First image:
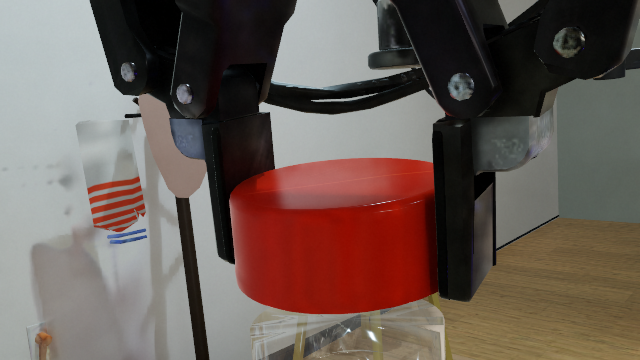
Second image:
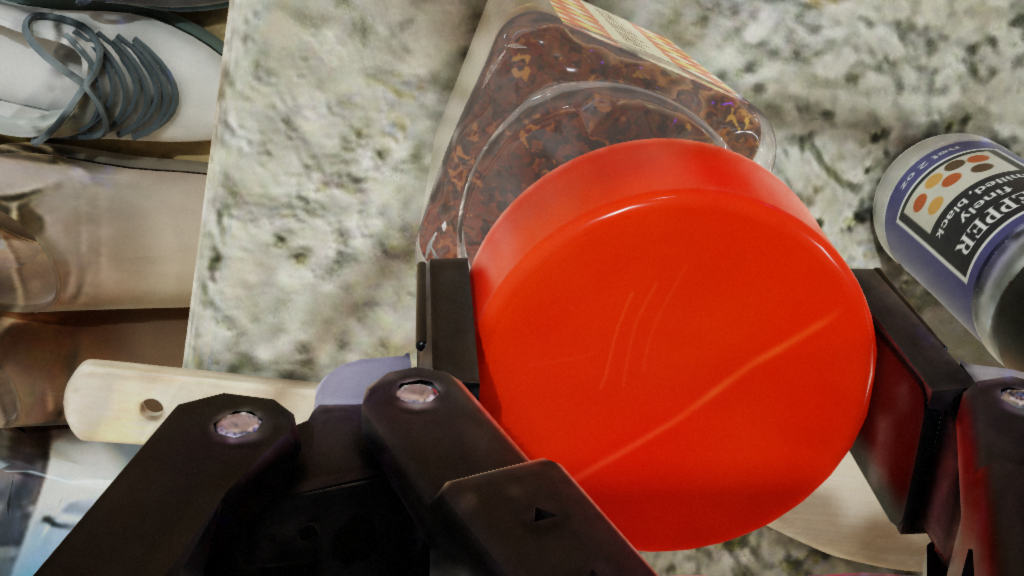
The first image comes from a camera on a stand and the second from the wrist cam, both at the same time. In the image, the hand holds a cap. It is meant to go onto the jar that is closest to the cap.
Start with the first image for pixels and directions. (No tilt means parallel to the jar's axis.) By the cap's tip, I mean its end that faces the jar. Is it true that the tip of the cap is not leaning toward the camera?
Yes

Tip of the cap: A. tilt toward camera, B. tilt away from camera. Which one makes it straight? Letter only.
A

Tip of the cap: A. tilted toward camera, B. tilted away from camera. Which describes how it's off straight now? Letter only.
B

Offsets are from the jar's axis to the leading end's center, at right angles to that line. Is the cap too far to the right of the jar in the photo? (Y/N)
Y

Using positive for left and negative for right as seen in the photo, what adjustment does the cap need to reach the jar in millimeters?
+1.7 mm

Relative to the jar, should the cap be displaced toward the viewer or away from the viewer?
Away from the viewer
